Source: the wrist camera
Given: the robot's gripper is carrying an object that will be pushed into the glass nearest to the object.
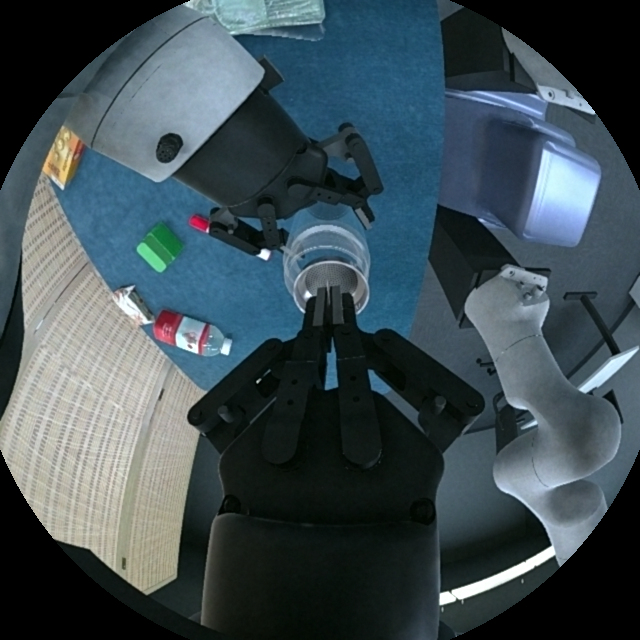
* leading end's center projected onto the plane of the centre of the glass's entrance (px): (331, 278)
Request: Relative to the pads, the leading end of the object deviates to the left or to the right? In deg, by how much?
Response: Can't tell exactly from this view: probably between 24° left and 19° right. A closer look or another angle would help.
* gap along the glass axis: 4 mm
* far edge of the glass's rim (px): (325, 307)
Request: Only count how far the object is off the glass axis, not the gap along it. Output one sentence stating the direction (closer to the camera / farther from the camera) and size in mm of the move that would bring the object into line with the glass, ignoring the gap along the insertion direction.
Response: Move it 2 mm farther from the camera.
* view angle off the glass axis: 40°
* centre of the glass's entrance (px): (326, 281)
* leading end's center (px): (331, 282)
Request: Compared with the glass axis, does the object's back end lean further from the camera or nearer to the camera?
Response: nearer
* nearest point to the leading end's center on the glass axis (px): (326, 284)
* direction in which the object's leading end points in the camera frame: [0.05, -0.68, 0.73]
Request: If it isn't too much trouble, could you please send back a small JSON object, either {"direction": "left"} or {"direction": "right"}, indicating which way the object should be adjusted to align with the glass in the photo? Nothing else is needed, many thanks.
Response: {"direction": "left"}
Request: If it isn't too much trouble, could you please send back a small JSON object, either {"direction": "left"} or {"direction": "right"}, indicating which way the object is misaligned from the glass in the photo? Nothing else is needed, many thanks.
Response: {"direction": "right"}
